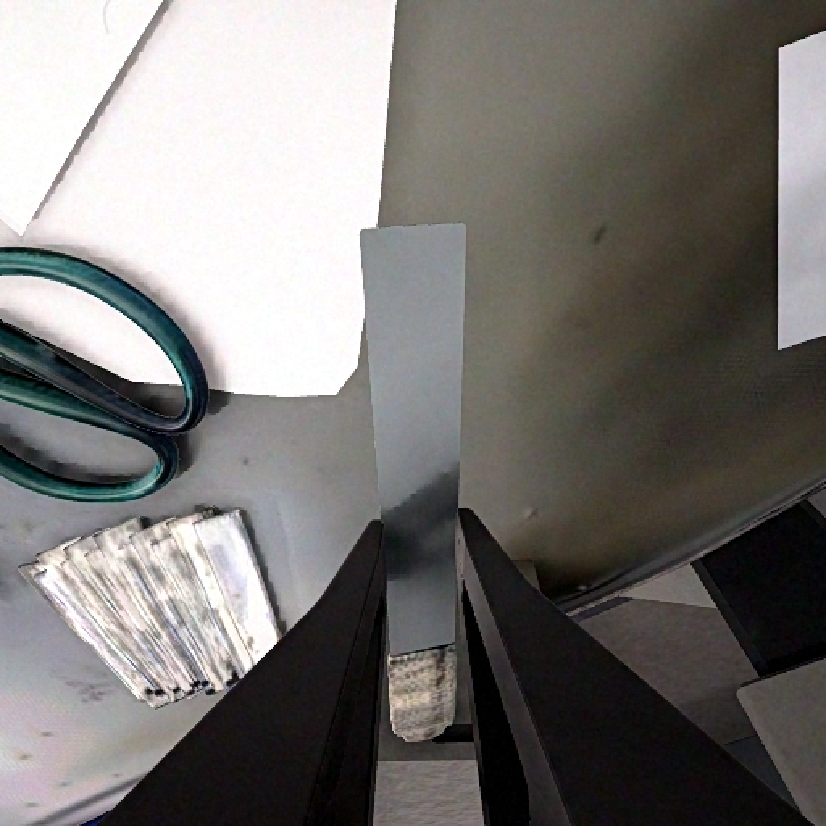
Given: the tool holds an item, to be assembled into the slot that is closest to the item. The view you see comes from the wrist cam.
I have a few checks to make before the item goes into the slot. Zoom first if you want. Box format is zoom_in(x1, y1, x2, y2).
zoom_in(280, 550, 530, 800)
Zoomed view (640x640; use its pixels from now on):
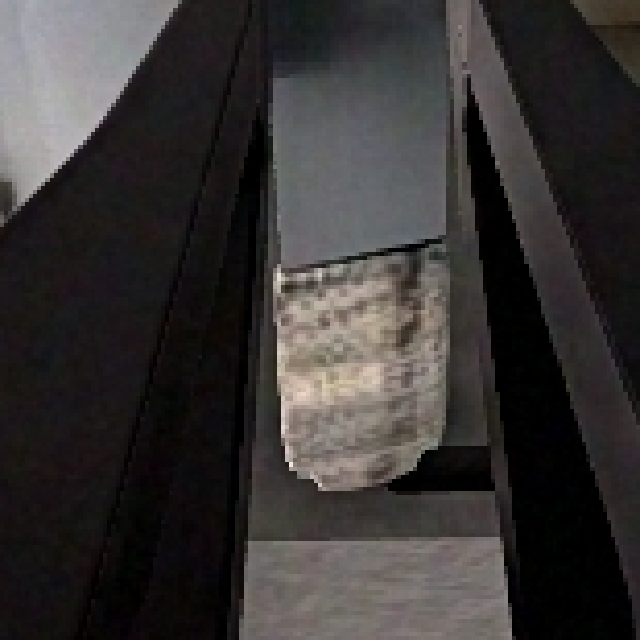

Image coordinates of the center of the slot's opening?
[471, 468]

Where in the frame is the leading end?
[367, 478]

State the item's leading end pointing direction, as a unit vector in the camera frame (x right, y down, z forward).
[0.02, 0.86, 0.51]

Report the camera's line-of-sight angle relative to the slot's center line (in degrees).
26

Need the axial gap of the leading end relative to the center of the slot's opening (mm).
11.6

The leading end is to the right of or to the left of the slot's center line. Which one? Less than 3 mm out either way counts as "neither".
Left

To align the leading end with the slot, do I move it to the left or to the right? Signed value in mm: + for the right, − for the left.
13.1

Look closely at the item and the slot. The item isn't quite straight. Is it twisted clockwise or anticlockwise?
anticlockwise

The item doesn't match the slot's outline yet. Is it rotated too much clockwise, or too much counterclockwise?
It's rotated too much counterclockwise.

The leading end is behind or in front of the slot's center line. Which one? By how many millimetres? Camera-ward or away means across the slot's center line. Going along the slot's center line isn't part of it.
7.1 mm in front

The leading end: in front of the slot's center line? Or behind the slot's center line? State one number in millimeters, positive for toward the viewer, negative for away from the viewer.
7.1

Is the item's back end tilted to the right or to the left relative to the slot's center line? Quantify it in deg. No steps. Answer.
1 degree right

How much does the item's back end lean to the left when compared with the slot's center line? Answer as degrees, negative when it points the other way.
-1

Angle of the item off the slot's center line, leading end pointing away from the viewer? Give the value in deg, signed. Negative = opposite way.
-1

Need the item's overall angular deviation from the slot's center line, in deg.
1
